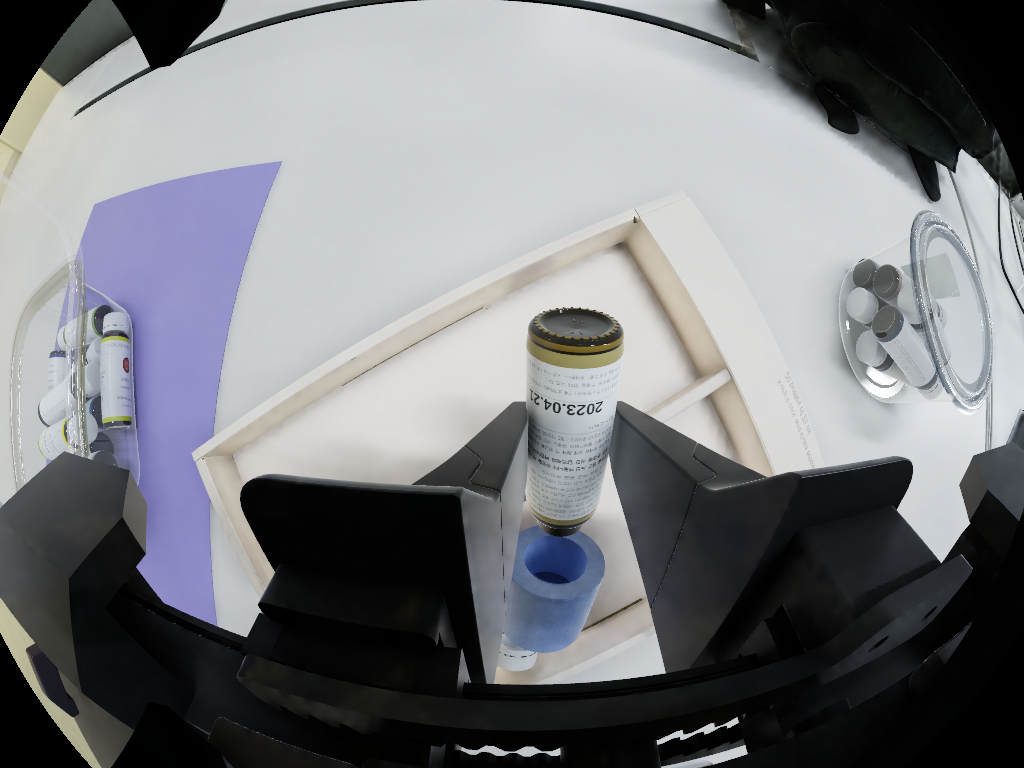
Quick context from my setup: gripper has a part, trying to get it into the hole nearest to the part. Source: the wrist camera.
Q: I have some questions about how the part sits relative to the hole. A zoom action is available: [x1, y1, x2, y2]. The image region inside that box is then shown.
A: [400, 330, 810, 740]
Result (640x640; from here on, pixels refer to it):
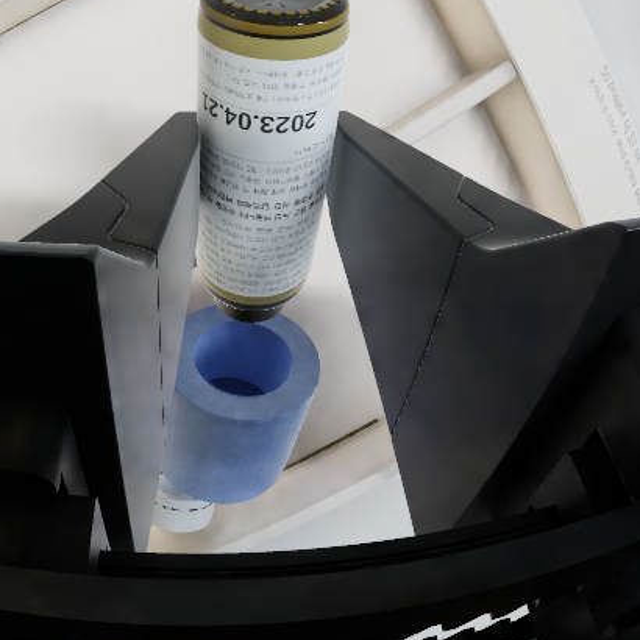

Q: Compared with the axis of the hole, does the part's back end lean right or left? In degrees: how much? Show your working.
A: Leading end at (250, 293)
50 mm back along its center line: (267, 98)
If it were straight, that would be at (289, 83)
The difference has a component of 18.5 px left
At about 5.85 px/mm, that's 18.5 / 5.85 = 3.2 mm
Its back end leans asin(3.2 / 50) = 4° that way, so its leading end points right
=> left, 4°

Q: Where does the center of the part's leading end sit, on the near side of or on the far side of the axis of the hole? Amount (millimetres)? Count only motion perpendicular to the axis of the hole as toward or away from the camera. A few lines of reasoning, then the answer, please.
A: Leading end at (250, 293), hole at (243, 357)
Gap along the axis ≈ 24.4 mm
Pushed straight in, it lands at (235, 363)
Its miss has a component of 8.2 px to the near side
Scale that way ≈ 3.04 px/mm
Offset = 8.2 / 3.04 = 2.7 mm
=> near side, 2.7 mm

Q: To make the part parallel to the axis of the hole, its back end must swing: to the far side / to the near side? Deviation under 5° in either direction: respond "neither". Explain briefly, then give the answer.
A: Leading end at (250, 293)
50 mm back along its center line: (267, 98)
If it were straight, that would be at (289, 83)
The difference has a component of 15.6 px to the near side
At about 2.41 px/mm, that's 15.6 / 2.41 = 6.5 mm
Its back end leans asin(6.5 / 50) = 7° that way, so its leading end points to the far side
=> far side

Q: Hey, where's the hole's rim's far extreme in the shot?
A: (250, 322)
